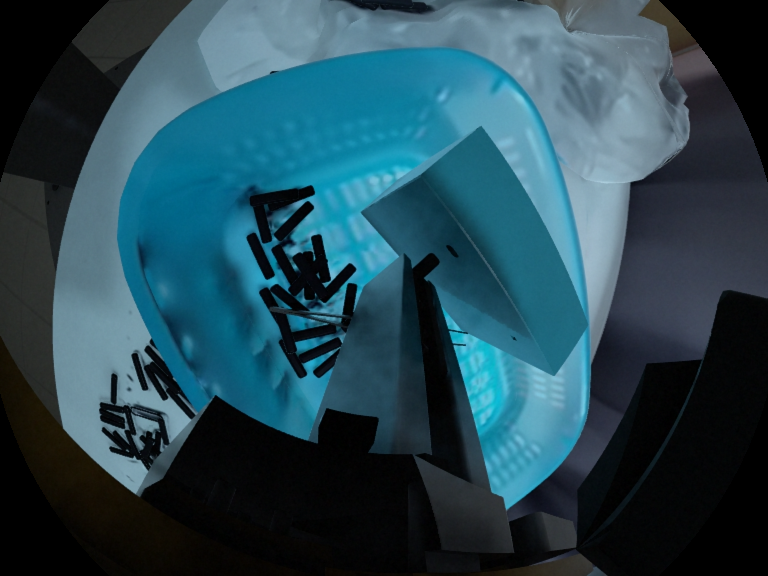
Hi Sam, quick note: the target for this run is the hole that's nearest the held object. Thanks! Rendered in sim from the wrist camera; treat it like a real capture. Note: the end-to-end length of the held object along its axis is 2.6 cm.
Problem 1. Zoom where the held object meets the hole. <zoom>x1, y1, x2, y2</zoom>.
<zoom>390, 210, 490, 310</zoom>
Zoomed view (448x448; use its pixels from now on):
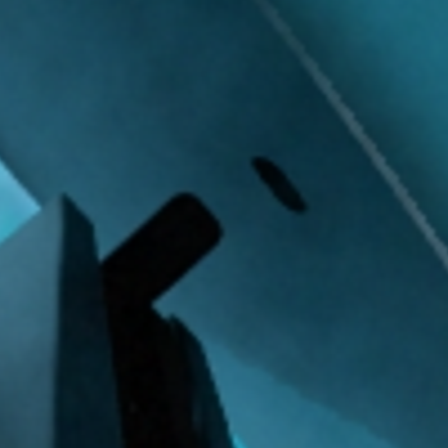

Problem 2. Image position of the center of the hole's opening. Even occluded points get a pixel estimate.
x=279, y=185

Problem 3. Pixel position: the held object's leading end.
x=208, y=208

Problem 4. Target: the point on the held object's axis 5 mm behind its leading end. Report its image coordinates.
x=161, y=251

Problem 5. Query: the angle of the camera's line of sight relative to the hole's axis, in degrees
68°

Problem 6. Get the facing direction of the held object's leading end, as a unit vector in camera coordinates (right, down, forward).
[0.73, -0.67, -0.15]

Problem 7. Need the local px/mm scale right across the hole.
12.5

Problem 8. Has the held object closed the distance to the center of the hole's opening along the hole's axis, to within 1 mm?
No

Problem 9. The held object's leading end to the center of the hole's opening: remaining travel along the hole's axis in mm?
5.6 mm

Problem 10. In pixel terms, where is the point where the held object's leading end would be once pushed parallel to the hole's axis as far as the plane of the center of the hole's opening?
x=253, y=162

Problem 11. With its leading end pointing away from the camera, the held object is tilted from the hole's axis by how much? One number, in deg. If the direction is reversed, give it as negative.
-15

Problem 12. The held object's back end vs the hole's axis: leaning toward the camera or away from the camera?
Away
